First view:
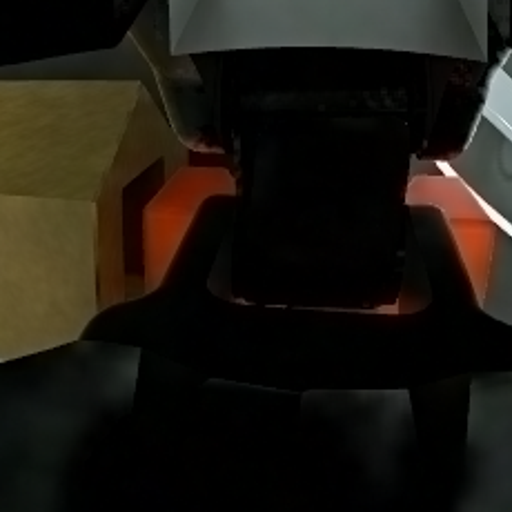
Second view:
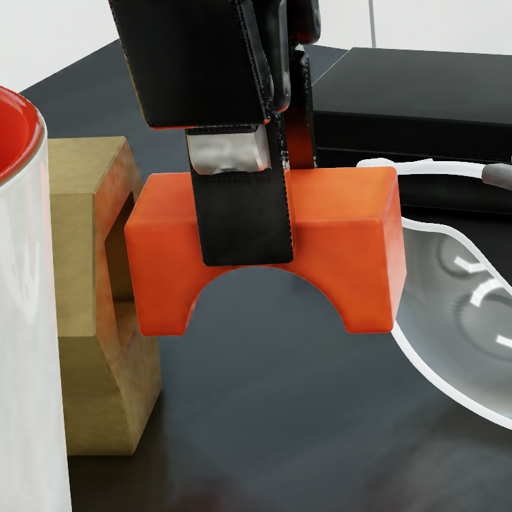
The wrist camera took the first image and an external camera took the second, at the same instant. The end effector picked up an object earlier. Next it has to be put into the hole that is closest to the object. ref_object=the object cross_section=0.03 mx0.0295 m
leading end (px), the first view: (163, 253)
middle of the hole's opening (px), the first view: (146, 239)
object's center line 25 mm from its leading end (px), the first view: (288, 261)
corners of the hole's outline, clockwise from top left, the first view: (121, 188), (163, 153), (165, 276), (126, 336)
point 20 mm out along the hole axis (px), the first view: (240, 246)
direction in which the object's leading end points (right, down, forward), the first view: [-0.96, -0.03, 0.28]
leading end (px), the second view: (143, 254)
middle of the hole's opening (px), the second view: (126, 272)
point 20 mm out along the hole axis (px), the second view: (206, 270)
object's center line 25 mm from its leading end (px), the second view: (244, 252)
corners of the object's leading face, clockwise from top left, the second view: (148, 171), (164, 280), (139, 338), (121, 226)
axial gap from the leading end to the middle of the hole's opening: 5.1 mm
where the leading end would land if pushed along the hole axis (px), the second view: (123, 254)
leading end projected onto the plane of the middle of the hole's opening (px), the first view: (139, 251)
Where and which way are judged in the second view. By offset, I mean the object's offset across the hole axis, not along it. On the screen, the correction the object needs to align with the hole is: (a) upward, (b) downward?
(b) downward
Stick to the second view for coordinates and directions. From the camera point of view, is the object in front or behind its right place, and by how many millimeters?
In front, 3.0 mm
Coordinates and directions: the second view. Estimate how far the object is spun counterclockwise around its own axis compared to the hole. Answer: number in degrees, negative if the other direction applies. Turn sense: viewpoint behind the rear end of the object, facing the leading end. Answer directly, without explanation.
+1
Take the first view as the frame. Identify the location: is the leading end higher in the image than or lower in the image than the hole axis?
lower
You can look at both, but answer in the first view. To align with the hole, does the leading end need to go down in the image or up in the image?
up
